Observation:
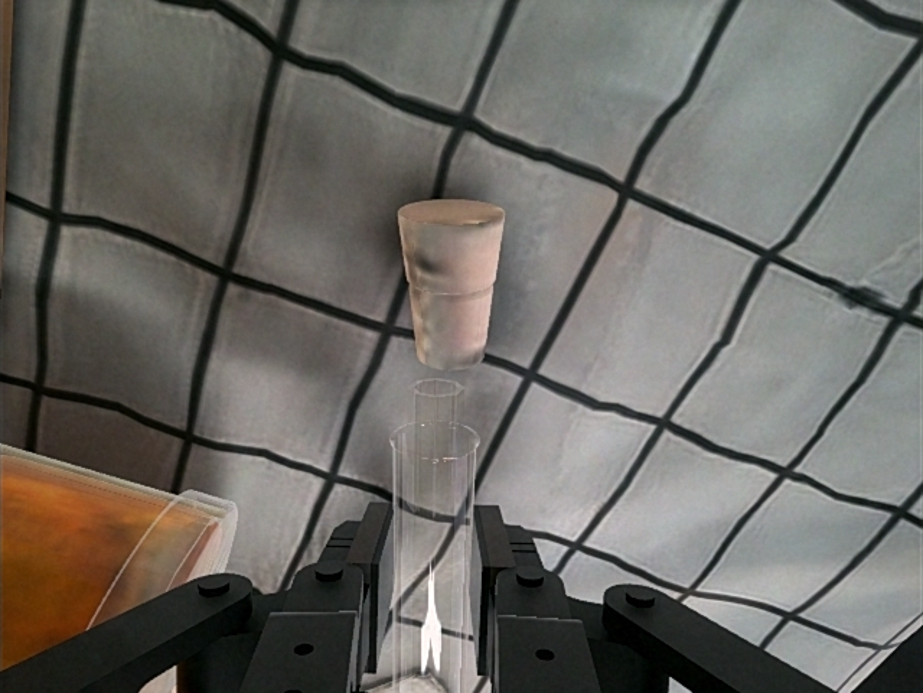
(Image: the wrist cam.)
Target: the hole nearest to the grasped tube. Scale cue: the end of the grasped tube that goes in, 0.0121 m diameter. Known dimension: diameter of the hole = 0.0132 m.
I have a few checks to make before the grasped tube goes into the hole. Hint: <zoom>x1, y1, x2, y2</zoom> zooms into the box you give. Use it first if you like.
<zoom>280, 340, 570, 630</zoom>
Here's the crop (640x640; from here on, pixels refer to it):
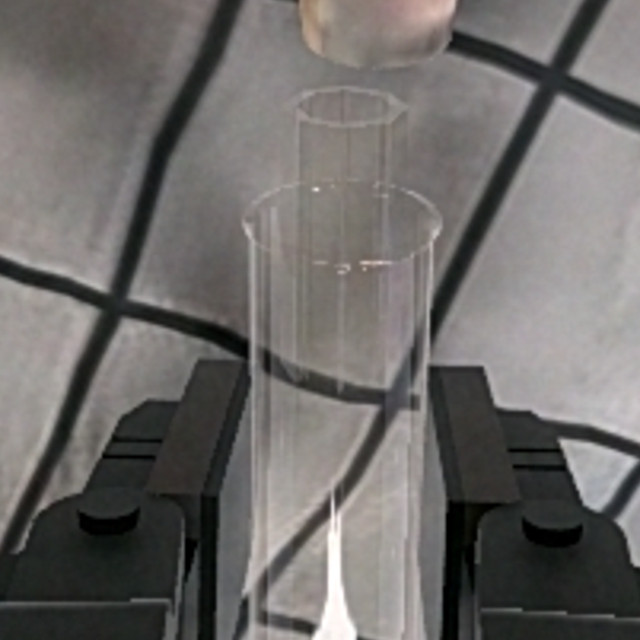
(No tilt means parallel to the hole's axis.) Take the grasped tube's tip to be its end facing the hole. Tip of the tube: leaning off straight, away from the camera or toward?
Away
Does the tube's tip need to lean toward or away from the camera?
It needs to lean toward the camera.
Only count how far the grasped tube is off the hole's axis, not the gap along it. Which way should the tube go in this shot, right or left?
It should go right.
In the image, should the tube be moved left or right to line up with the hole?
Right
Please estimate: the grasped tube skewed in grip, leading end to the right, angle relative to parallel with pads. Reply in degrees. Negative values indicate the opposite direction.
-1
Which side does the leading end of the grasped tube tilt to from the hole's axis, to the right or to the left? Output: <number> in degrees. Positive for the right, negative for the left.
2
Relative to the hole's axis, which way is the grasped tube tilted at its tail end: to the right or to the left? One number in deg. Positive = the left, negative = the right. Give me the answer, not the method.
2
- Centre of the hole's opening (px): [377, 35]
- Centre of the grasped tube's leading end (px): [345, 106]
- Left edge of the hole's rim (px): [310, 35]
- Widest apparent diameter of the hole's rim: 133 px
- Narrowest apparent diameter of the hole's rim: 59 px
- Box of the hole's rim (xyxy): [310, 7, 443, 66]
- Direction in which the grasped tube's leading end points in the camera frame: [0.03, -0.96, -0.27]
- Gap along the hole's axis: 8.2 mm
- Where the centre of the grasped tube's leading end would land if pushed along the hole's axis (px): [344, 34]
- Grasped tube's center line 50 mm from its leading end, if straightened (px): [348, 472]
